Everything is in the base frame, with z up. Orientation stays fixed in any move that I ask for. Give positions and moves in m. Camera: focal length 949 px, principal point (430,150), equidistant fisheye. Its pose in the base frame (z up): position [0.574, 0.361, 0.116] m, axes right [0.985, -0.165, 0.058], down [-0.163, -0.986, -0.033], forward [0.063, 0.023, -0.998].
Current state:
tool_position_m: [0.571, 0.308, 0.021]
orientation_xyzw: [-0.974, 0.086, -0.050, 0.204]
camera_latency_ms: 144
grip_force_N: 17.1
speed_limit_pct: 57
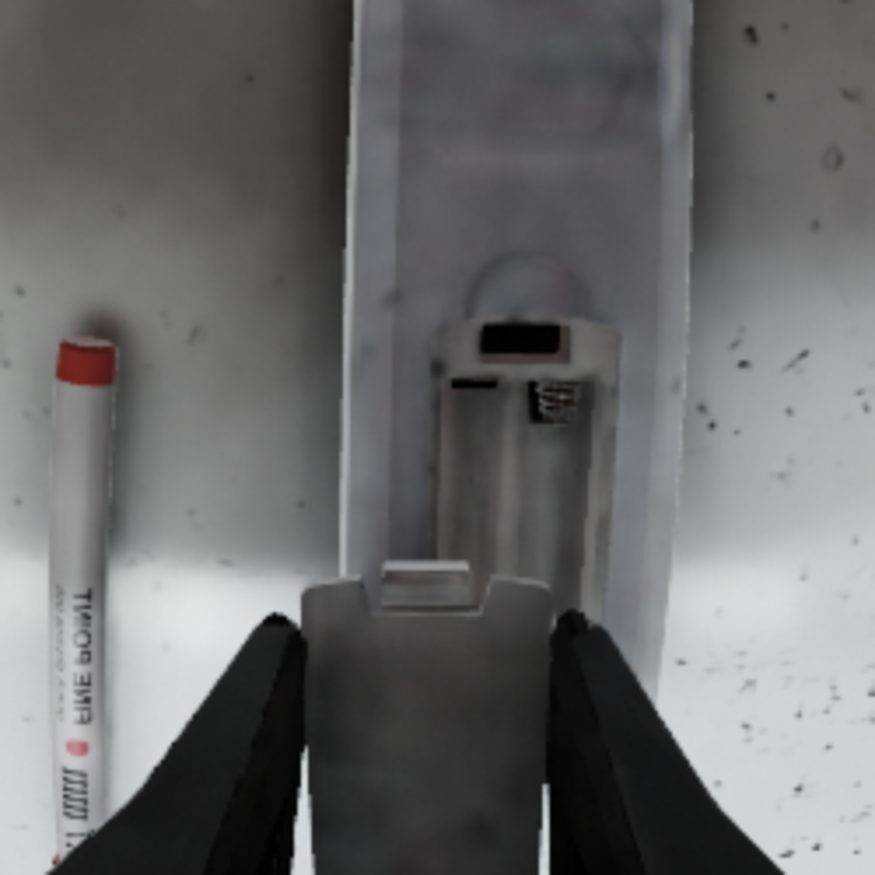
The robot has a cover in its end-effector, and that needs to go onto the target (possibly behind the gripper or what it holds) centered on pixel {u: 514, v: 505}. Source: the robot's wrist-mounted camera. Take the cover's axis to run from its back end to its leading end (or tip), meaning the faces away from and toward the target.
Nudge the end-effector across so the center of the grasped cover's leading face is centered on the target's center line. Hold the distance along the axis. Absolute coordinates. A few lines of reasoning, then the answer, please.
Now at [0.571, 0.308, 0.021]
Move by [0.013, -0.004, 0.000]
x: 0.571 + 0.013 = 0.584
y: 0.308 - 0.004 = 0.304
z: 0.021 + 0.000 = 0.021
Answer: [0.584, 0.304, 0.021]
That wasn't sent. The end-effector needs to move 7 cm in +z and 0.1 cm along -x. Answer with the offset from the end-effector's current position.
[-0.001, 0.000, 0.070]
